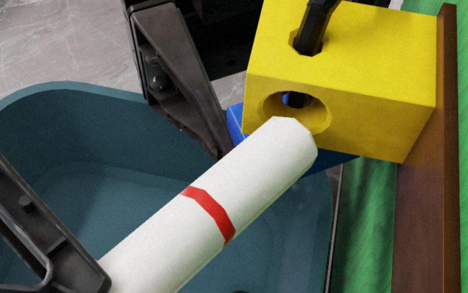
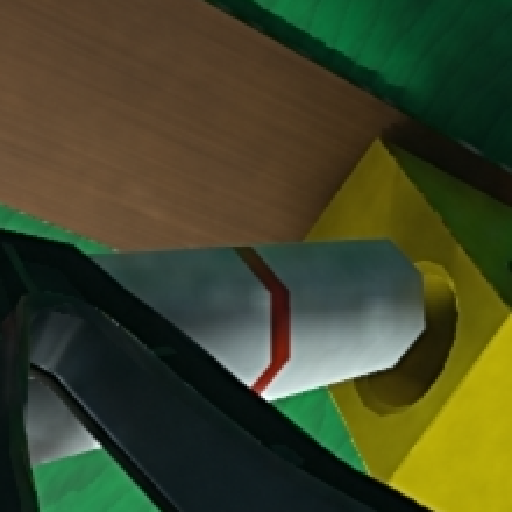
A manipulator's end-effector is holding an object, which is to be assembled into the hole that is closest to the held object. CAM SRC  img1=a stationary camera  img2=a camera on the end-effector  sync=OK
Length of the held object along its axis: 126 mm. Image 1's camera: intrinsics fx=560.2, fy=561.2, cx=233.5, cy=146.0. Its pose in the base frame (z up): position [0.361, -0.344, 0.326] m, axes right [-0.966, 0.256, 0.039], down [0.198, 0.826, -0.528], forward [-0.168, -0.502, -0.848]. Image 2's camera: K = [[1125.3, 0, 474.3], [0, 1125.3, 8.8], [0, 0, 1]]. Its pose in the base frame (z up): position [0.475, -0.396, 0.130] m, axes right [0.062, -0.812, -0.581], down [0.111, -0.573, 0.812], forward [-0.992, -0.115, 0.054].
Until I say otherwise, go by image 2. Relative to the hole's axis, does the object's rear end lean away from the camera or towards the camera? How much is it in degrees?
towards, 29.2°
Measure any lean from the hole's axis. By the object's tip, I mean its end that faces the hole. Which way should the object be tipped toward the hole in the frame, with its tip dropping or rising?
dropping
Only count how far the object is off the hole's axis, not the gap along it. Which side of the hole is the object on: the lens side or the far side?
the far side
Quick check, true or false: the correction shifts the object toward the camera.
True
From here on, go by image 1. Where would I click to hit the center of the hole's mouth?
[294, 114]
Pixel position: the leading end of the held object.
[296, 138]
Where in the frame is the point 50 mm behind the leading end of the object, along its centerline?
[176, 243]
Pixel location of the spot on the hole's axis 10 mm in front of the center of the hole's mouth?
[289, 141]
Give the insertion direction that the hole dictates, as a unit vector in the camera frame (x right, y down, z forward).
[0.20, -0.82, 0.53]
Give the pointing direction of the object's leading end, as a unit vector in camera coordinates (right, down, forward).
[0.69, -0.57, 0.45]
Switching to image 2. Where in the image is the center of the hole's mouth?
[404, 335]
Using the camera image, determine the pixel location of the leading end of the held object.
[375, 300]
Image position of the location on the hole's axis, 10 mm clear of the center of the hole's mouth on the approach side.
[353, 314]
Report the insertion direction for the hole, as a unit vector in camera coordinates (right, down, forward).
[0.70, 0.46, 0.55]
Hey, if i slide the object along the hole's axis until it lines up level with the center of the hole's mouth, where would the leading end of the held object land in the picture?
[408, 315]
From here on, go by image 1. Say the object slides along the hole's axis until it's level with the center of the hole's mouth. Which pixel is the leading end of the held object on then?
[299, 120]
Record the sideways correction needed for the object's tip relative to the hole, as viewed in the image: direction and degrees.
Left, 32.1°
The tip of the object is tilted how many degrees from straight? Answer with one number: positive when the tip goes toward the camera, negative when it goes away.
-4.4°
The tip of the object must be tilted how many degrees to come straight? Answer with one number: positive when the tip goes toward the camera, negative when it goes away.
+4.4°
